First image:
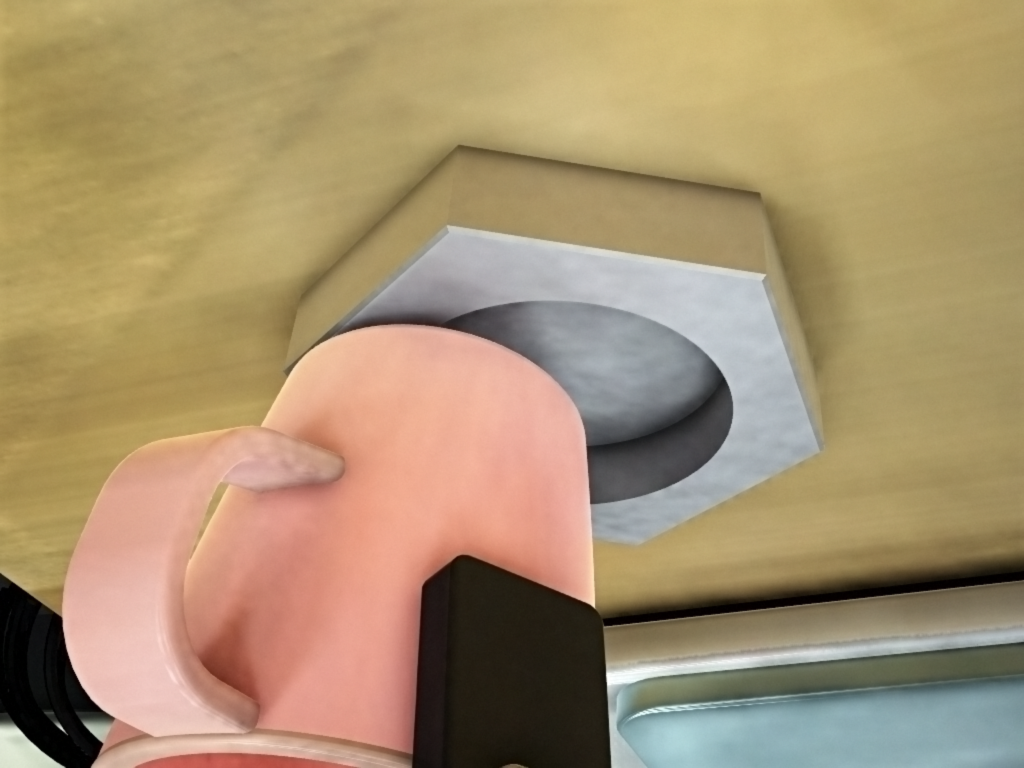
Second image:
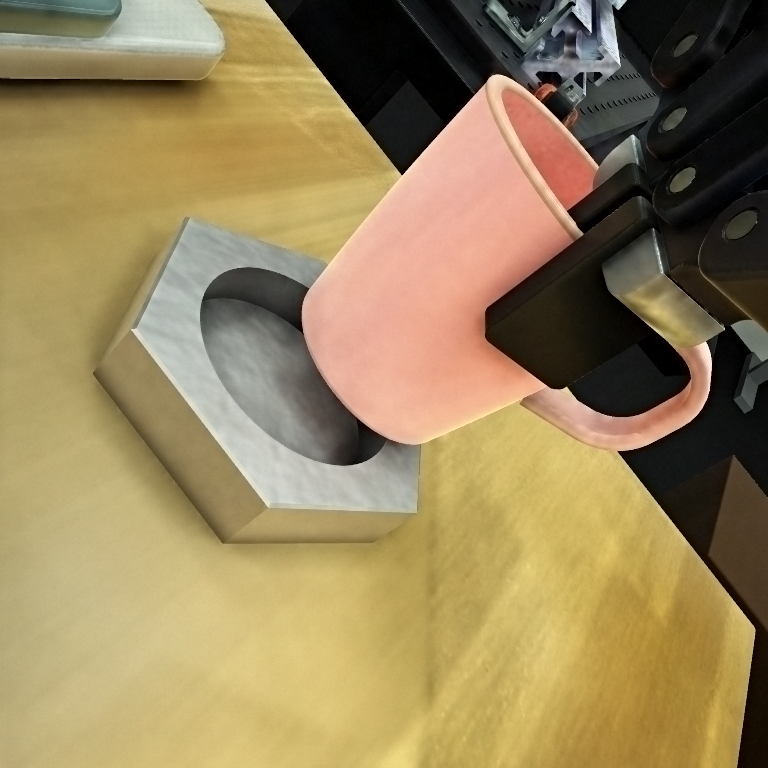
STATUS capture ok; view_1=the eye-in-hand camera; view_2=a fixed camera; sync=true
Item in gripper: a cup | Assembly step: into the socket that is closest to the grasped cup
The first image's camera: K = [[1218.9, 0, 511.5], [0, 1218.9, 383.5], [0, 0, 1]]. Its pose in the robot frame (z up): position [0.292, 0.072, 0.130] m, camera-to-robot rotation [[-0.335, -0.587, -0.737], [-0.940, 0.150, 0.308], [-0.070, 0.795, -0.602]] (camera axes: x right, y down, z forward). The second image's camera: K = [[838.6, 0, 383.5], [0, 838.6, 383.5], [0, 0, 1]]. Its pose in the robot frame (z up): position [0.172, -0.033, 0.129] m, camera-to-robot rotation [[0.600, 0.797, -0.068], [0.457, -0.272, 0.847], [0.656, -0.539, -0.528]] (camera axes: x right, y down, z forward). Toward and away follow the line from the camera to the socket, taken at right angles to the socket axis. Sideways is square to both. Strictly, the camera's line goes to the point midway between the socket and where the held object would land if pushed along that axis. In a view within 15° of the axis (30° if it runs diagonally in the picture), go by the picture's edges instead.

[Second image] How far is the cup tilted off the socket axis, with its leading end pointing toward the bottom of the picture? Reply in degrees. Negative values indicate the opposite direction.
-2
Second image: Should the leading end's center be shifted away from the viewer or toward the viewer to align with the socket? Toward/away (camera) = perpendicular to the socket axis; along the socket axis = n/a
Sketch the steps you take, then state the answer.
The second image: leading end at [370, 364], socket at [302, 362]
The first image: leading end at [436, 417], socket at [558, 414]
Let g be the gap along the axis, d the offset away from the second image's camera, and s the offset downward in the second image
s ≈ 11.2 mm
In the second image it looks 11.9 mm out along the axis: 0.82 g + 0.57 d - 0.02 s = 11.9
In the first image it looks -19.1 mm across the axis (right is positive): -0.88 d - 0.47 s = -19.1
Solving: g = 3.9 mm, d = 15.7 mm
Answer: toward
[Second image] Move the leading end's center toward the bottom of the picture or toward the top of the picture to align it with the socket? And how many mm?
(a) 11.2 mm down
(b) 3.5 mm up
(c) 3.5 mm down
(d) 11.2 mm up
d
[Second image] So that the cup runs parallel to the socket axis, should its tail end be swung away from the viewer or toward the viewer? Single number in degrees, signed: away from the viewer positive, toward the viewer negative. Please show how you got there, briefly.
Leading end at [370, 364]
50 mm back along its center line: [529, 241]
If it were straight, that would be at [520, 236]
The difference has a component of 4.2 px away from the viewer
At about 1.5 px/mm, that's 4.2 / 1.5 = 2.8 mm
Its tail end leans asin(2.8 / 50) = 3° that way, so its leading end points toward the viewer
Answer: -3
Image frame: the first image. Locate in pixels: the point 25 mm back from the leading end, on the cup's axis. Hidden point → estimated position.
[405, 556]
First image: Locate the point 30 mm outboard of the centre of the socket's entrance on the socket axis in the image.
[548, 581]
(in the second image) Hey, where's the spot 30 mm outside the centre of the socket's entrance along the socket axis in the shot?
[387, 284]
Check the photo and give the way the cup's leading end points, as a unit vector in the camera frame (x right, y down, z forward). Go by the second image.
[-0.70, 0.53, 0.48]
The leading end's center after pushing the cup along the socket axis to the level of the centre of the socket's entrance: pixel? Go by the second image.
[360, 372]
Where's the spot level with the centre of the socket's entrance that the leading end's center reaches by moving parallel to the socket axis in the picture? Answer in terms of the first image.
[439, 398]
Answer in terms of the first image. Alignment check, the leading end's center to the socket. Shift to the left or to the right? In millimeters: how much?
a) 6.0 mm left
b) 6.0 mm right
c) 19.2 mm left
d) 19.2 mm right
d
